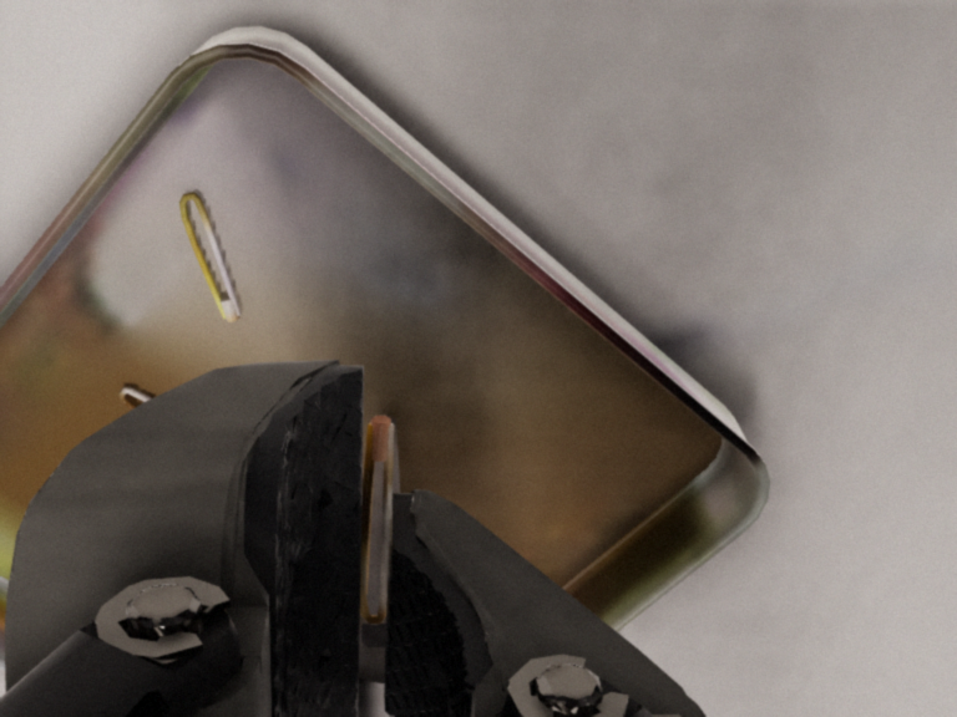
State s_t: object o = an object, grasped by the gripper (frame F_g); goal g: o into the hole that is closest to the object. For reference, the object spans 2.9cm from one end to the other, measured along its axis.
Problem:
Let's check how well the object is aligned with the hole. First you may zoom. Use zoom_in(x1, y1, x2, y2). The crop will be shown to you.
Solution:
zoom_in(210, 360, 550, 700)
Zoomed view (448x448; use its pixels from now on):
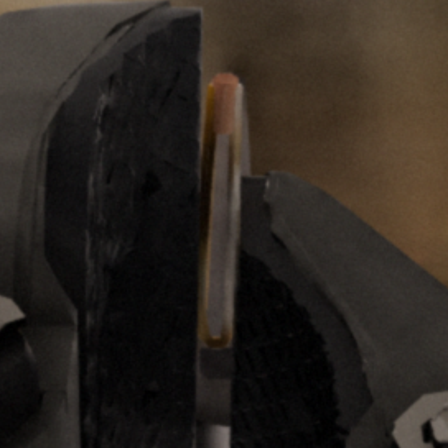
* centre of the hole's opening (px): (233, 363)
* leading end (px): (214, 348)
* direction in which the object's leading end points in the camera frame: [-0.07, 0.92, 0.37]
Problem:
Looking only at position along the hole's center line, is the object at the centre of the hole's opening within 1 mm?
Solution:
yes
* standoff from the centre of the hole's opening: 0.2 mm
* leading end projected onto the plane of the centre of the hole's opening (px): (214, 349)
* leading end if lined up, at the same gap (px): (233, 362)
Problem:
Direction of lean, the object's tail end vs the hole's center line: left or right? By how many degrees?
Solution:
1° left
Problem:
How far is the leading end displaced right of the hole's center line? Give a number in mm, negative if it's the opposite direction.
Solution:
-1.8
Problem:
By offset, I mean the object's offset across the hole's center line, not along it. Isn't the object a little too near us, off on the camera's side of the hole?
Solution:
No
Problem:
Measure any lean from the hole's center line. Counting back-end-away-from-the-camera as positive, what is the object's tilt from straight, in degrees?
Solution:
8 degrees
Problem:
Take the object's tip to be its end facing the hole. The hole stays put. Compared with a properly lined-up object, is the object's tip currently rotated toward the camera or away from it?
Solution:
The tip is rotated 8° toward the camera.
